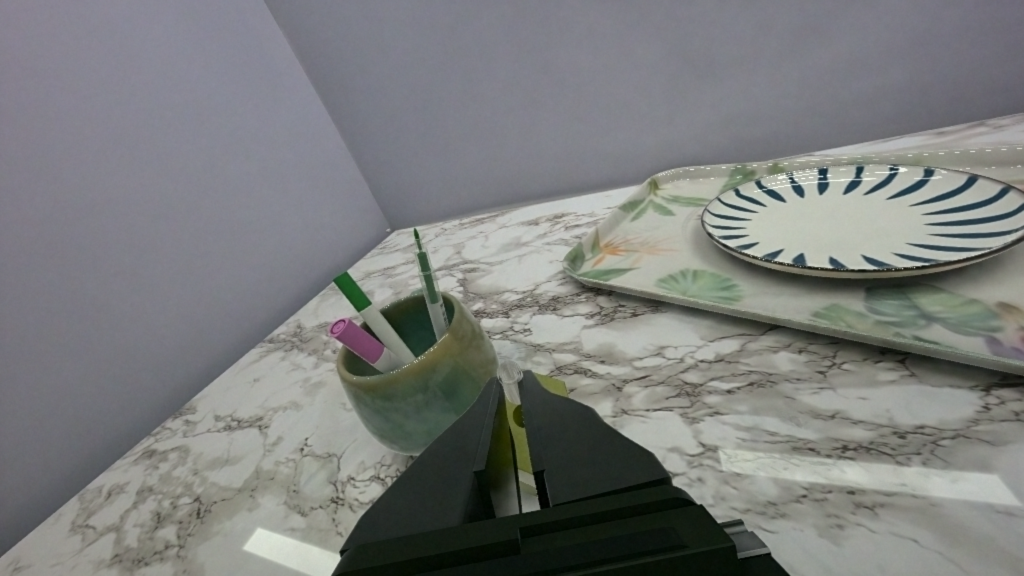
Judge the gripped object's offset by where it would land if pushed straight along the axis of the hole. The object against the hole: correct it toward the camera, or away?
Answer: away
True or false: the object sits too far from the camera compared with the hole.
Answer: False
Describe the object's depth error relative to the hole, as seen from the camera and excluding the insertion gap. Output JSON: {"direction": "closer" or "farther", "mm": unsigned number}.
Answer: {"direction": "closer", "mm": 1.7}
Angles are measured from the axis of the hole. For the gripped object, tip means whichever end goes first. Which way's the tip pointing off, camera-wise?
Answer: Away from the camera.
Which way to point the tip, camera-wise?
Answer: Toward the camera.
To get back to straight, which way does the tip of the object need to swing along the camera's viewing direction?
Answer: Toward the camera
